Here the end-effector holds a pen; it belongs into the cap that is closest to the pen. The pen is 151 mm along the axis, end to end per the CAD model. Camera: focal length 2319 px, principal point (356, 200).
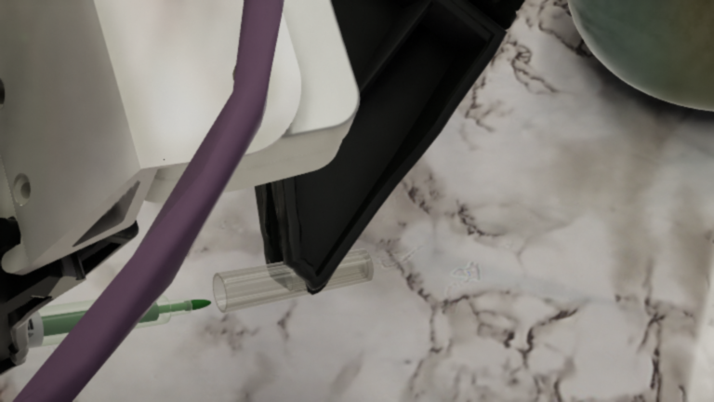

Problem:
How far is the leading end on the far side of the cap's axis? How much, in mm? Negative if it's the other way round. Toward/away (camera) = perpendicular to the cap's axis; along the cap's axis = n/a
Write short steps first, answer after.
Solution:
Leading end at (211, 302), cap at (220, 293)
Gap along the axis ≈ 0.2 mm
Pushed straight in, it lands at (211, 302)
Its miss has a component of 9.8 px to the far side
Scale that way ≈ 1.26 px/mm
Offset = 9.8 / 1.26 = 7.8 mm
Final answer: 7.8
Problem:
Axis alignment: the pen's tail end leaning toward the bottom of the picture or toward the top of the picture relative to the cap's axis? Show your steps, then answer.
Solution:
Leading end at (211, 302)
50 mm back along its center line: (29, 328)
If it were straight, that would be at (22, 339)
The difference has a component of 9.6 px toward the top of the picture
At about 4.08 px/mm, that's 9.6 / 4.08 = 2.4 mm
Its tail end leans asin(2.4 / 50) = 3° that way, so its leading end points toward the bottom of the picture
Final answer: Up
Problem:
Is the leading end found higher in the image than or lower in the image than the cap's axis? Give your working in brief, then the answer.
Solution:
Leading end at (211, 302), cap at (220, 293)
Gap along the axis ≈ 0.2 mm
Pushed straight in, it lands at (211, 302)
Its miss has a component of 7.3 px toward the bottom of the picture
Scale that way ≈ 3.95 px/mm
Offset = 7.3 / 3.95 = 1.8 mm
Final answer: Lower
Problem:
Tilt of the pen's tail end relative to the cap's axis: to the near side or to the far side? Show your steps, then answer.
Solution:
If it were straight, the pen would be seen about 72° from end-on
It's seen about 64° from end-on
Its tail end leans 72 - 64 = 8° to the near side, so its leading end points to the far side
Final answer: Near side
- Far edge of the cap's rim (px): (214, 294)
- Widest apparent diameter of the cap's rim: 34 px
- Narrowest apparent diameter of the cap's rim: 11 px
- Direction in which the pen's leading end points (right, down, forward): [0.86, -0.11, 0.50]
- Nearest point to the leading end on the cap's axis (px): (219, 293)
